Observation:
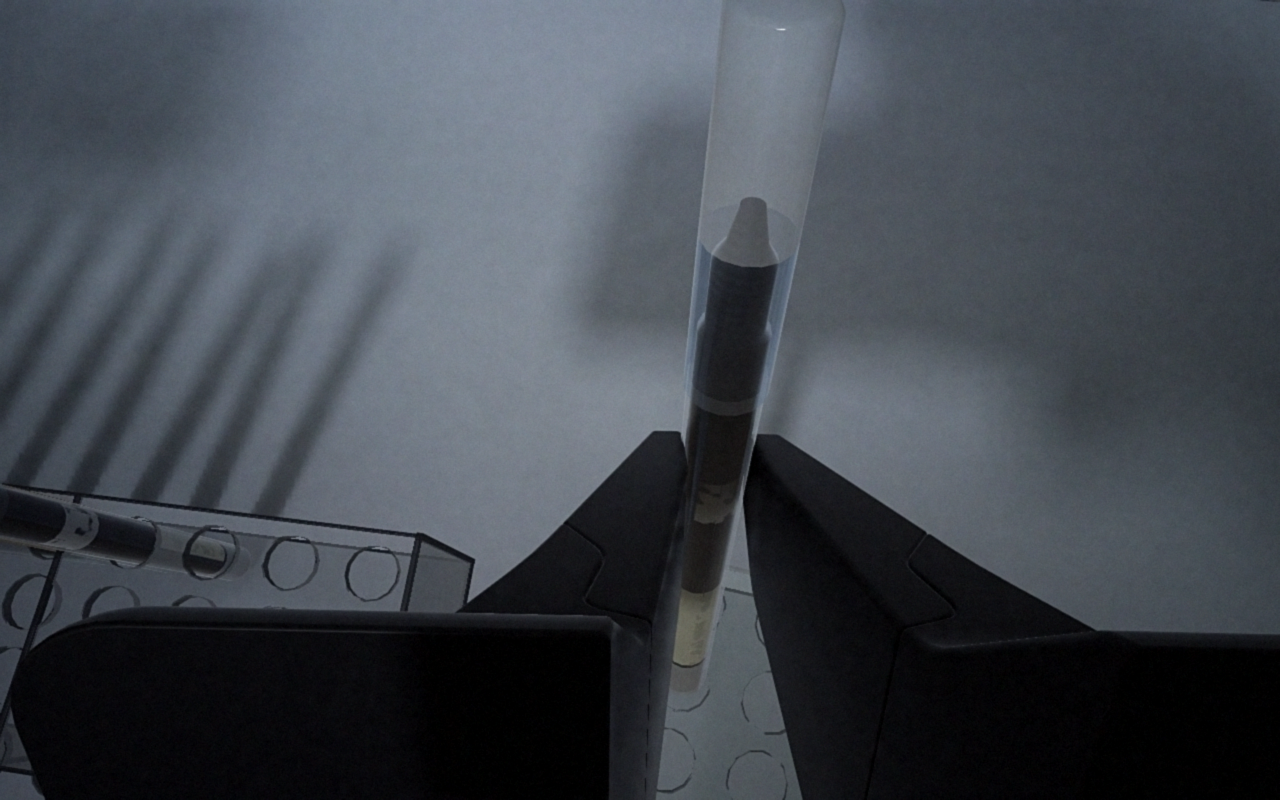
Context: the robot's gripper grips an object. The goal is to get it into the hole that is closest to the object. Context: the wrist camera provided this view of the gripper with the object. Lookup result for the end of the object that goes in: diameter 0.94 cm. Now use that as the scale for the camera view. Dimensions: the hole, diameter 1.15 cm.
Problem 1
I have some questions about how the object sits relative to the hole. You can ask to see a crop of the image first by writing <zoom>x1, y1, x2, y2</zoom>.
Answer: <zoom>600, 580, 800, 780</zoom>
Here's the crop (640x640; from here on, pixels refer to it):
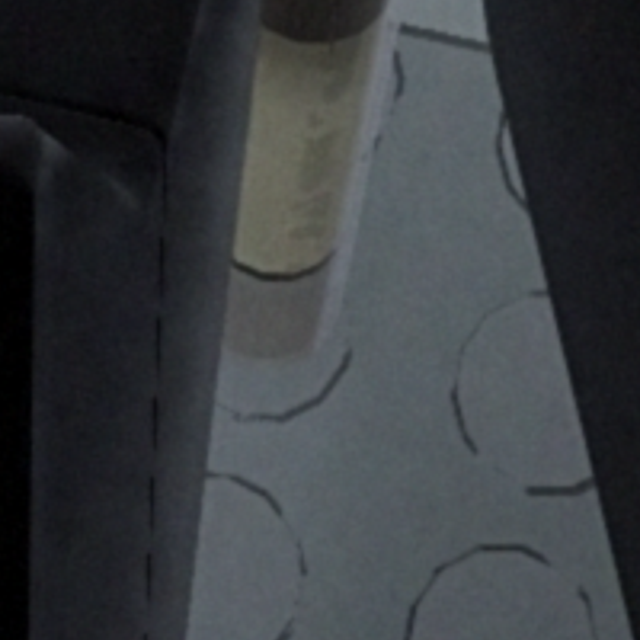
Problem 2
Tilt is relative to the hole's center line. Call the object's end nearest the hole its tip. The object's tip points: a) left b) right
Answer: a
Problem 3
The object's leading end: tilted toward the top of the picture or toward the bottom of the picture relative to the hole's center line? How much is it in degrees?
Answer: down, 23.0°
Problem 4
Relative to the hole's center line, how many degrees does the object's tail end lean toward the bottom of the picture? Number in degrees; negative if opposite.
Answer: -23.0
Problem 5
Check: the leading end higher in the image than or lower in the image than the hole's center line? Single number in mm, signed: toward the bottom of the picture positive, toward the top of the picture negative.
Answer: -2
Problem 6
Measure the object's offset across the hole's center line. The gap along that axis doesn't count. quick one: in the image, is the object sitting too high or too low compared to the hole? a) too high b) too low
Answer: a
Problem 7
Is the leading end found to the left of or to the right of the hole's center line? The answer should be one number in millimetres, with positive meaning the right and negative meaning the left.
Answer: 0
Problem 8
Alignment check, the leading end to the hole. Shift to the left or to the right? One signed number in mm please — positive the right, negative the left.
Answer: 0
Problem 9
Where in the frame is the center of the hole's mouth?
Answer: [258, 321]
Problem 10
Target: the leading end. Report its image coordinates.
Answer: [264, 294]
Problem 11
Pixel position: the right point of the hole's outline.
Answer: [351, 321]
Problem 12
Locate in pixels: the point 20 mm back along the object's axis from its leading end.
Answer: [285, 152]
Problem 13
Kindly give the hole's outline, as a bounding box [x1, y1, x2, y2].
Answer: [169, 226, 349, 417]
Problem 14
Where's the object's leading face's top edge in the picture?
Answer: [260, 220]
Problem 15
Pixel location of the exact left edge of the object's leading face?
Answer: [187, 291]
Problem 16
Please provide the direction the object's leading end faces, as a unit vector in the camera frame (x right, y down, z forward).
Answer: [-0.02, 0.66, 0.75]
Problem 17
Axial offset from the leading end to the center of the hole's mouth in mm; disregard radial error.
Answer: Can't tell exactly when looking along the axis: roughly 0 to 19 mm. A side view would help.
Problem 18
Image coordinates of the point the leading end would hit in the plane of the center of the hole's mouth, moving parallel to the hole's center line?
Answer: [266, 293]
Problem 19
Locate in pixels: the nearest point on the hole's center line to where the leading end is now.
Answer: [256, 322]
